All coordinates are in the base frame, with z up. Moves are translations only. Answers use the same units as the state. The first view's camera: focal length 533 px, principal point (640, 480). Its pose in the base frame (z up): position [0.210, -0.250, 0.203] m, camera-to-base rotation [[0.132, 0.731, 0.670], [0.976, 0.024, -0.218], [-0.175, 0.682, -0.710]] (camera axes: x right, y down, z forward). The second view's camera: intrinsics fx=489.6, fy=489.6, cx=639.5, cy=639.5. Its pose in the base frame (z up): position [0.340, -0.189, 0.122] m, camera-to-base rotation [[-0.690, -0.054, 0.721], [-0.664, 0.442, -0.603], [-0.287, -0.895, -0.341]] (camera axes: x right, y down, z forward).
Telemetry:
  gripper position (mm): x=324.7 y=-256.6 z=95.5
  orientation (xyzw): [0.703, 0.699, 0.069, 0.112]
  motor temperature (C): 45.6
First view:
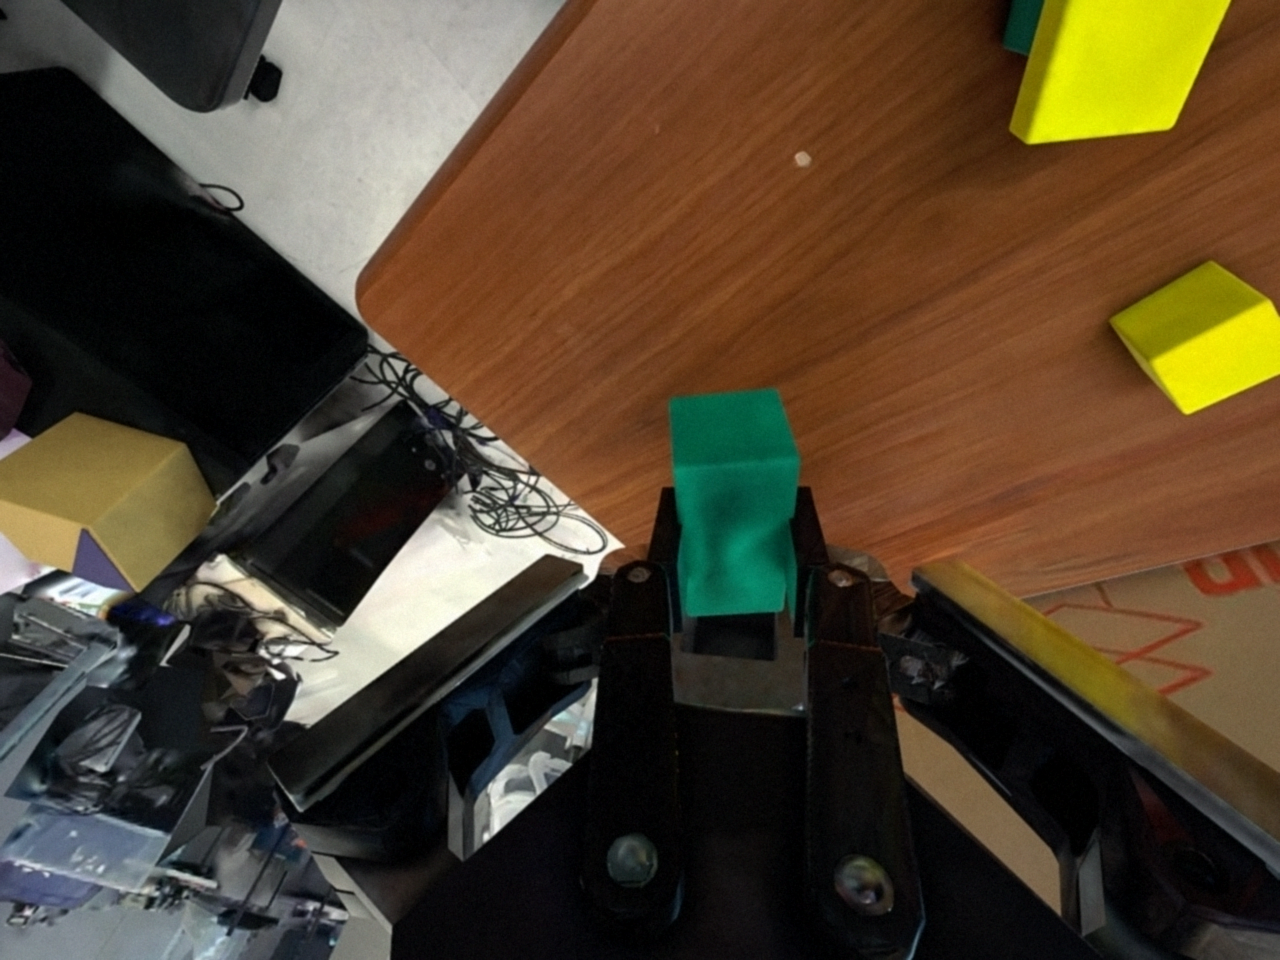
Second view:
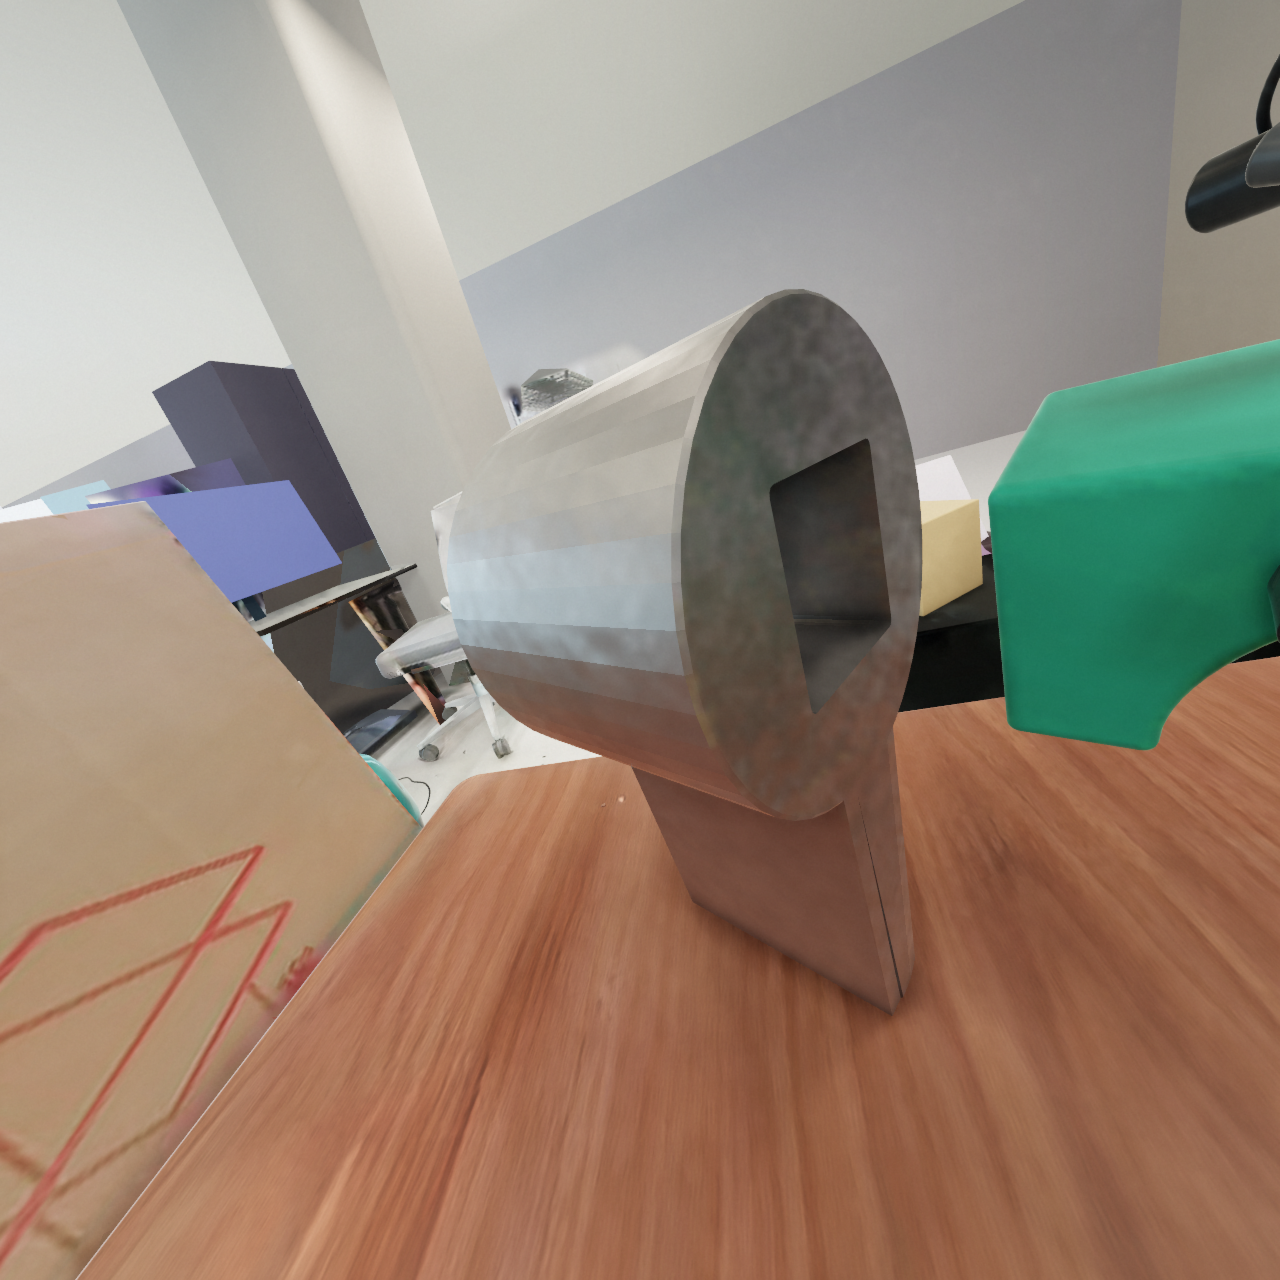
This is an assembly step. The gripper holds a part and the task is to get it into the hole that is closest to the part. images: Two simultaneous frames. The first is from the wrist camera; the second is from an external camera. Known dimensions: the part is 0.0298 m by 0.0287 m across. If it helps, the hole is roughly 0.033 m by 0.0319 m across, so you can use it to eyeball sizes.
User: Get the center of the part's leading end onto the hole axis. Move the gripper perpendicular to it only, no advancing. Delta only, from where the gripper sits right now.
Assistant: x=0.0 y=-0.1 z=-0.2
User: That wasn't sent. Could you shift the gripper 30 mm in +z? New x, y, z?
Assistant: x=324.7 y=-256.6 z=125.5
